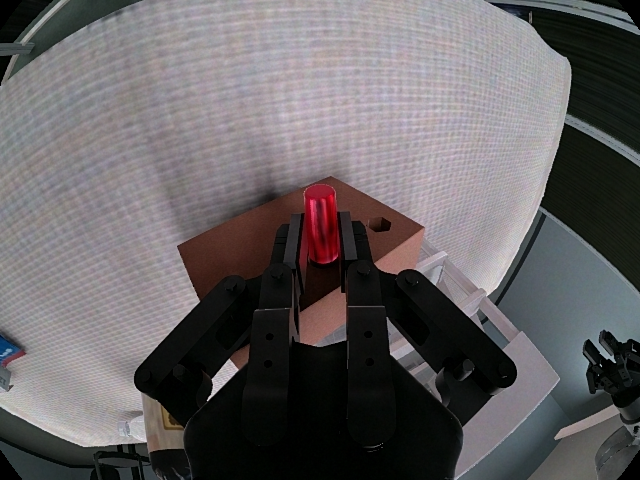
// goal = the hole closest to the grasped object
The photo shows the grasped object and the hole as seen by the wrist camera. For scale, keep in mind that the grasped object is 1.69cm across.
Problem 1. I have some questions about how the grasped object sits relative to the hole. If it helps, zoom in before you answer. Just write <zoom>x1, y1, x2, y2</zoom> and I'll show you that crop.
<zoom>240, 170, 380, 310</zoom>
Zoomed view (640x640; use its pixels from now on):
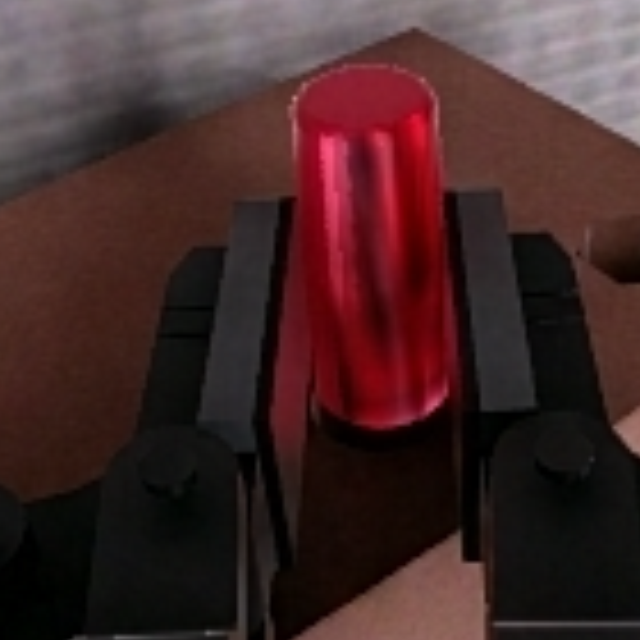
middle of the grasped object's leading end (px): [383, 379]
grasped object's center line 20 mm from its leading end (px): [374, 254]
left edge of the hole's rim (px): [310, 404]
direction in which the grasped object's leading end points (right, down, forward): [0.06, 0.75, 0.65]
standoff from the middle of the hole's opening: 1.2 mm
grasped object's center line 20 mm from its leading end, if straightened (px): [373, 253]
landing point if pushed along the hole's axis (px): [383, 386]
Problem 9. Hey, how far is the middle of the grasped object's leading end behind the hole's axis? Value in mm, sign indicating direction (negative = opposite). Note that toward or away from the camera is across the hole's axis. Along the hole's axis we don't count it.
+2.3
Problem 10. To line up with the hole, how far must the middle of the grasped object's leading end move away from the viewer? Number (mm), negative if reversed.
-2.3
